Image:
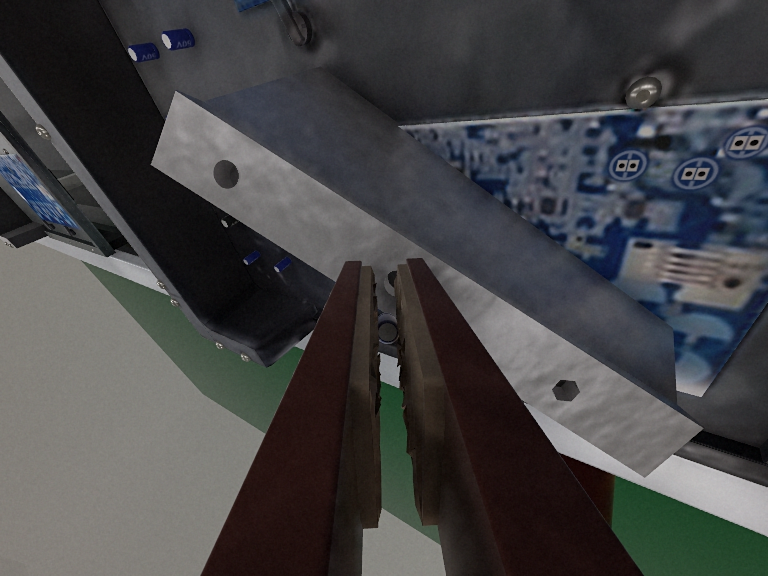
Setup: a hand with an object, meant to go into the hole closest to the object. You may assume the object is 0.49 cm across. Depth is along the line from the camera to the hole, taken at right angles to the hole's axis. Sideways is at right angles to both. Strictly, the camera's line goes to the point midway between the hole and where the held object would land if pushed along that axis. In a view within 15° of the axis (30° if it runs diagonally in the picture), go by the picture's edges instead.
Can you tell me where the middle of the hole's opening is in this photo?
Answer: [397, 283]

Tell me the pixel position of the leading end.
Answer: [386, 322]

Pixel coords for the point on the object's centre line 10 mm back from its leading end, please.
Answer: [387, 331]

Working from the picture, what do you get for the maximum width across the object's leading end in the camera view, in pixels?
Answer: 21 px

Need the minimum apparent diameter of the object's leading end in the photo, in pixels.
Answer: 21 px

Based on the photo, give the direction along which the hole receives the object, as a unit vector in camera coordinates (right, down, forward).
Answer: [0.14, -0.26, 0.96]

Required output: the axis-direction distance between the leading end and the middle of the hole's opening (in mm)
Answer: 5.9 mm

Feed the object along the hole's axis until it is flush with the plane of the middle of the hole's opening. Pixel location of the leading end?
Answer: [389, 314]

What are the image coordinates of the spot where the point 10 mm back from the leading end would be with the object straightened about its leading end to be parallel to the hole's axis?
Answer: [379, 340]

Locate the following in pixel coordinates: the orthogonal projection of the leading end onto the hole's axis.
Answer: [394, 290]

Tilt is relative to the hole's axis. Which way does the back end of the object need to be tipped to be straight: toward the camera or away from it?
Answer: The back end needs to be tipped away from the camera.

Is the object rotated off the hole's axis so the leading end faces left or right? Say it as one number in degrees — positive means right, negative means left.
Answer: -5

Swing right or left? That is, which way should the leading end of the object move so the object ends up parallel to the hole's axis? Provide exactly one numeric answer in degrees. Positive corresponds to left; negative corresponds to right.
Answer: -5

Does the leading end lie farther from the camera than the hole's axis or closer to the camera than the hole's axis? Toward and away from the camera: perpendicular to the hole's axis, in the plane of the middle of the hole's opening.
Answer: farther

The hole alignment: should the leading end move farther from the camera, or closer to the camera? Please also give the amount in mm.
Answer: closer, 8.2 mm

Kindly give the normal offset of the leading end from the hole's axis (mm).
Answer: 8.2 mm
